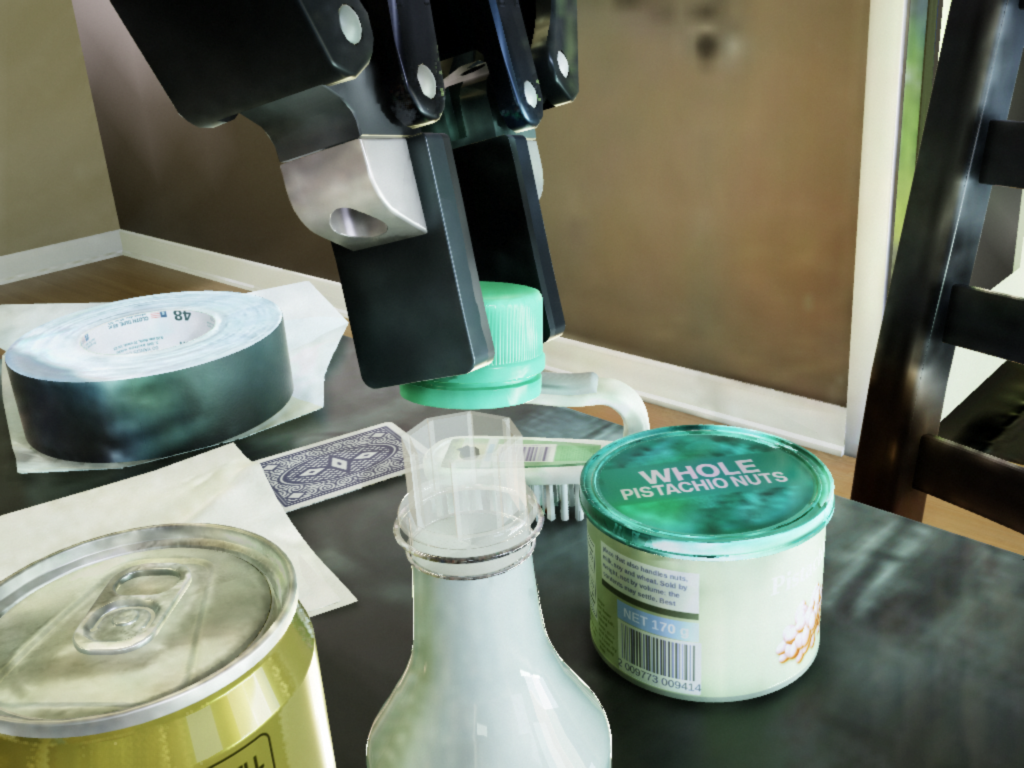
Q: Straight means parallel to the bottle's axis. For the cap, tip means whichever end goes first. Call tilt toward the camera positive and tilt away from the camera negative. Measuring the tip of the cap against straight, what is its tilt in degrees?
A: +9°

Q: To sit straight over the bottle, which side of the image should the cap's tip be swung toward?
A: Right

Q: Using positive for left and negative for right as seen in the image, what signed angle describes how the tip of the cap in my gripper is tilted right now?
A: 4°

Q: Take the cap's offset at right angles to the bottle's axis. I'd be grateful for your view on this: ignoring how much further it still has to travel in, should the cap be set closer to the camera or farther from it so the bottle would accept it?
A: closer

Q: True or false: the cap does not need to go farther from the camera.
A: True

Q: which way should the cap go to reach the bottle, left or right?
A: left

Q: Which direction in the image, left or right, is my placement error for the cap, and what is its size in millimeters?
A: Right, 2.3 mm
